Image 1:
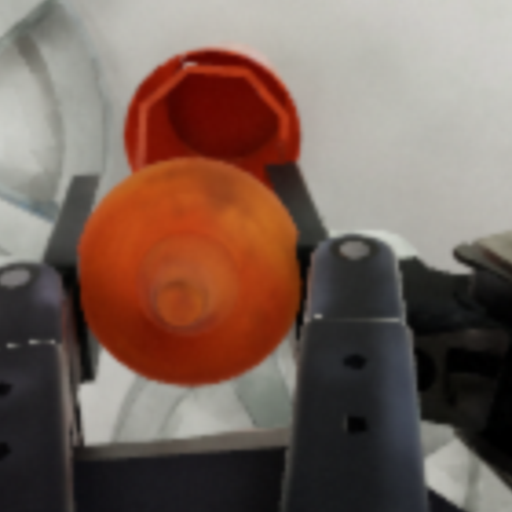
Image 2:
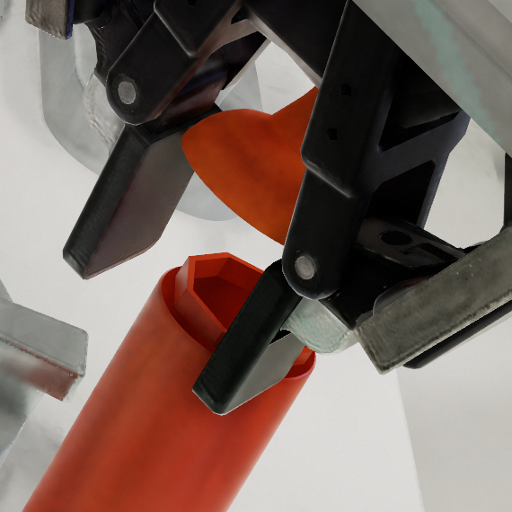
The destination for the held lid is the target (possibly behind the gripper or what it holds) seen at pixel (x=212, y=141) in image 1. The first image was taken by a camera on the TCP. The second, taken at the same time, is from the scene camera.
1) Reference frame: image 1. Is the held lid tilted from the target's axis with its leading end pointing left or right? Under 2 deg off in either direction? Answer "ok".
ok

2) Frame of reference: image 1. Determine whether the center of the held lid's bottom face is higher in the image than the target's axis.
no

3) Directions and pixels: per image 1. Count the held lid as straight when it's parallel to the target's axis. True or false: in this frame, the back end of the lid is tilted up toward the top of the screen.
True
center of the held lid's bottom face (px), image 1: [190, 271]
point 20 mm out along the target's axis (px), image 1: [215, 158]
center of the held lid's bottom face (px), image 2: [257, 195]
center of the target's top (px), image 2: [250, 303]
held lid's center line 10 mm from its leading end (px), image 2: [291, 155]
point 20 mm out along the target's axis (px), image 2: [304, 227]
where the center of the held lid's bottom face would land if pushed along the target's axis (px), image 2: [184, 301]
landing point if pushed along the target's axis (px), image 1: [191, 229]
